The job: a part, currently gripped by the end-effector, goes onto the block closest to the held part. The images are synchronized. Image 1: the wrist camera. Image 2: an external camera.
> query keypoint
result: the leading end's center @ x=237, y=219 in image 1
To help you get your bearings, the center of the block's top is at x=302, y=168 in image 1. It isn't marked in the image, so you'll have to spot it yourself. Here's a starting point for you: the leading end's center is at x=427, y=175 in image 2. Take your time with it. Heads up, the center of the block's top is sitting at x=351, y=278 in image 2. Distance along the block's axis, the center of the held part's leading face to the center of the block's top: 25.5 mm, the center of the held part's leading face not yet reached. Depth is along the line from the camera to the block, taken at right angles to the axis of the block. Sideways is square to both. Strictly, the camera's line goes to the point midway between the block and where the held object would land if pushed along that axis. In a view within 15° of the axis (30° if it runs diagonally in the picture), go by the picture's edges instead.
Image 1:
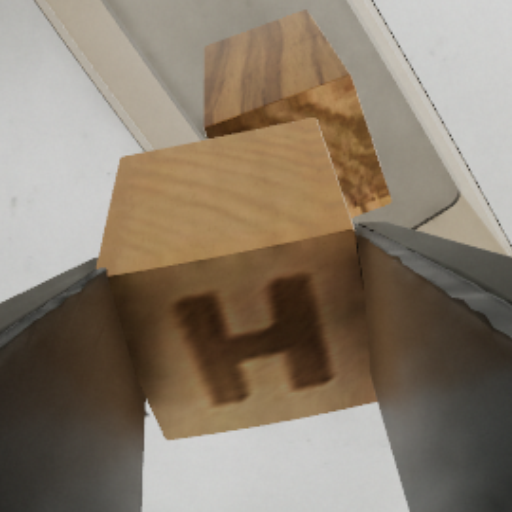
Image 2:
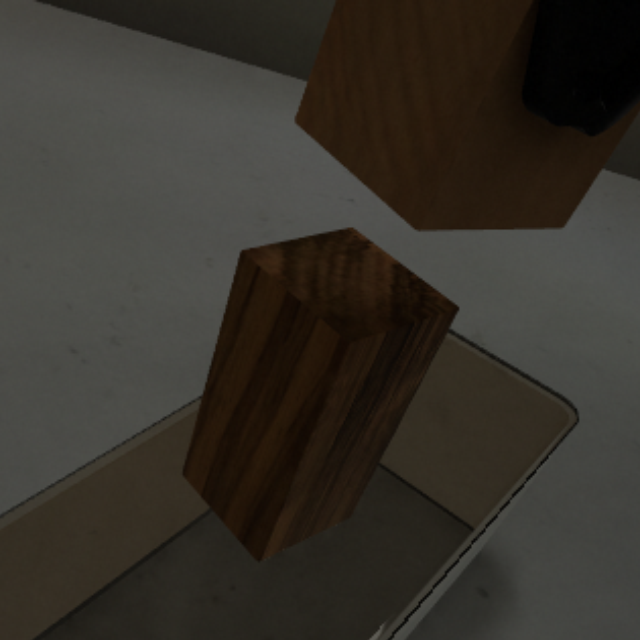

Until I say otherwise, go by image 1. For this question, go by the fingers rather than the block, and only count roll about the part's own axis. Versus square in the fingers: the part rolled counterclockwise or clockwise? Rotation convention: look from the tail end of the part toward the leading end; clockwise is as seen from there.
Counterclockwise

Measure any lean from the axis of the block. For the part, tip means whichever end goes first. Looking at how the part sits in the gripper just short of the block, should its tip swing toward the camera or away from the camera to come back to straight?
Its tip should swing 4° away from the camera.

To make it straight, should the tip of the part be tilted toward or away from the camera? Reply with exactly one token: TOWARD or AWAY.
AWAY

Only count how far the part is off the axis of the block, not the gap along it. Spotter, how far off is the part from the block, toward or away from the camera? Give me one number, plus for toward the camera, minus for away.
+6 mm

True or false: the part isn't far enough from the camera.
True

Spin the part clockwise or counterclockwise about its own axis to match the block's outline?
Counterclockwise

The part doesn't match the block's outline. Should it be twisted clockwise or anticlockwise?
anticlockwise

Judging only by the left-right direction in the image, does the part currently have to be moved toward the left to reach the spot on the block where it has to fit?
No

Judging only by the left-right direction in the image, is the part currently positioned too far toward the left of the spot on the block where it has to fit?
Yes
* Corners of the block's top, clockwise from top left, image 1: x=201, y=127, x=351, y=73, x=394, y=203, x=256, y=253
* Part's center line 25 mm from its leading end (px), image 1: x=247, y=326
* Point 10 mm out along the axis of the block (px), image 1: x=309, y=191
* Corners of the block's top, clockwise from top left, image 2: x=238, y=248, x=352, y=225, x=462, y=307, x=349, y=343
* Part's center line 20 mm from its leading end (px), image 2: x=501, y=23
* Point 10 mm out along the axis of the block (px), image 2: x=371, y=226
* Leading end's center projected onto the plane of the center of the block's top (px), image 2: x=364, y=323
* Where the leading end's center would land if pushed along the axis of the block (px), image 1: x=231, y=153

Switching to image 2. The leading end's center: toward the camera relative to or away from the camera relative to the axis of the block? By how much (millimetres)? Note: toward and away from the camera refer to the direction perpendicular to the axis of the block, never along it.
Toward, 13 mm
